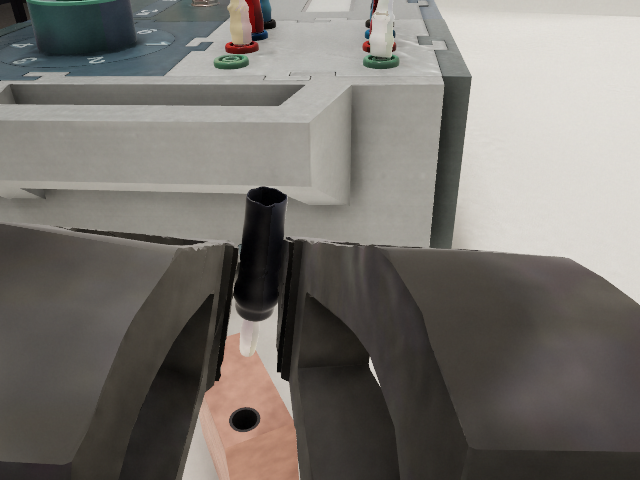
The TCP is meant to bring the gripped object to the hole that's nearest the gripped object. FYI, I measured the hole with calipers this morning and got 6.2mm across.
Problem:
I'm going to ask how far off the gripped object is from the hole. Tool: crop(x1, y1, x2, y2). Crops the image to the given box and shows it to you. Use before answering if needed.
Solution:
crop(90, 220, 350, 480)
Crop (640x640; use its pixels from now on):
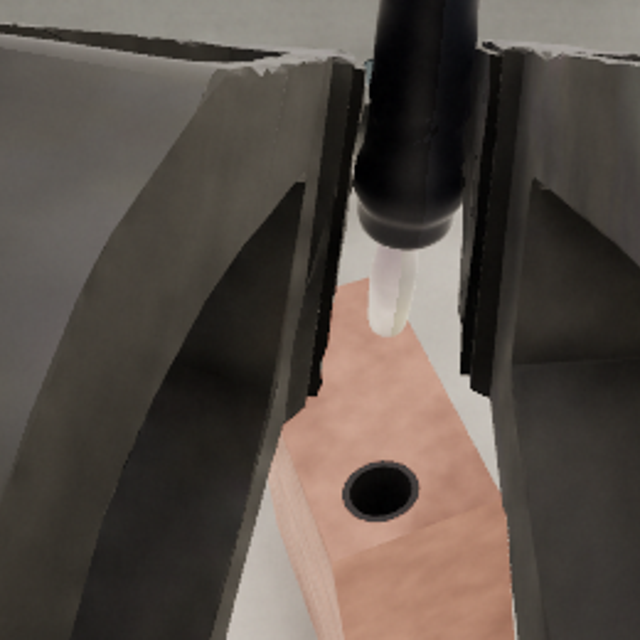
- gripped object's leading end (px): (387, 326)
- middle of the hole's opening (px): (380, 490)
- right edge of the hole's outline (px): (412, 485)
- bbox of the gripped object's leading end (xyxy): [367, 310, 407, 342]
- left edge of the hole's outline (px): (349, 496)
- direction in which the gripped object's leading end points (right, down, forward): [-0.15, 0.76, 0.64]
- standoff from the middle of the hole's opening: 21.3 mm
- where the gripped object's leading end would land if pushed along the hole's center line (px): (406, 487)

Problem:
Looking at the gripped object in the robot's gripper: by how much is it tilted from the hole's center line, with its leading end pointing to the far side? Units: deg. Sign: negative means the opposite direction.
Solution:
10

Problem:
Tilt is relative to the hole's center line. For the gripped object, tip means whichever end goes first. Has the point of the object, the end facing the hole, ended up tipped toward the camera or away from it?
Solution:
Away from it

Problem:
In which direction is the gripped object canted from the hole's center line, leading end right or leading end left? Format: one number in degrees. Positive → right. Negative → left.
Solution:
-8

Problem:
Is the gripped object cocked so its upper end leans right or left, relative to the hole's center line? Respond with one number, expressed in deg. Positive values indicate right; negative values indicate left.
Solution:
8
